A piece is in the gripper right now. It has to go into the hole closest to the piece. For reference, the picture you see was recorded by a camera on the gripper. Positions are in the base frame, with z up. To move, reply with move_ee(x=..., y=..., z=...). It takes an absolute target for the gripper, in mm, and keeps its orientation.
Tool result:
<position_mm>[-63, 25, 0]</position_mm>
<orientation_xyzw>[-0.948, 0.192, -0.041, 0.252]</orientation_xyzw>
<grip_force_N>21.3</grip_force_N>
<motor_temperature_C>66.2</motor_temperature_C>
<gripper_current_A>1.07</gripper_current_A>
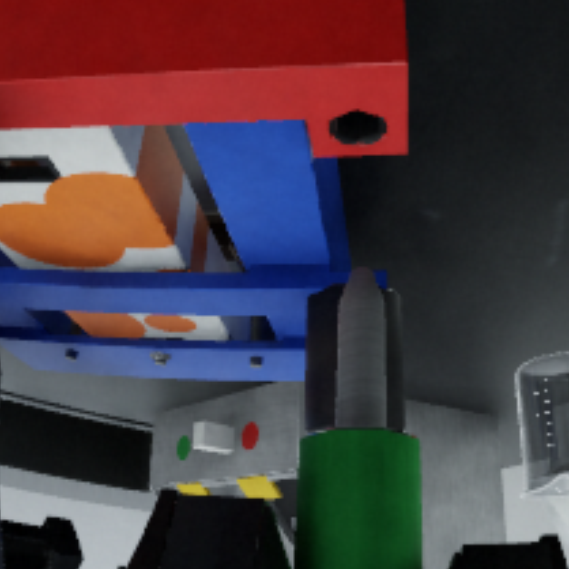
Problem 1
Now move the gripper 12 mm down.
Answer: move_ee(x=-63, y=25, z=-12)
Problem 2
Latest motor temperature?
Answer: 66.2 C
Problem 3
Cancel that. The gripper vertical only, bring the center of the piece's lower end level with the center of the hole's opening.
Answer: move_ee(x=-63, y=25, z=-27)
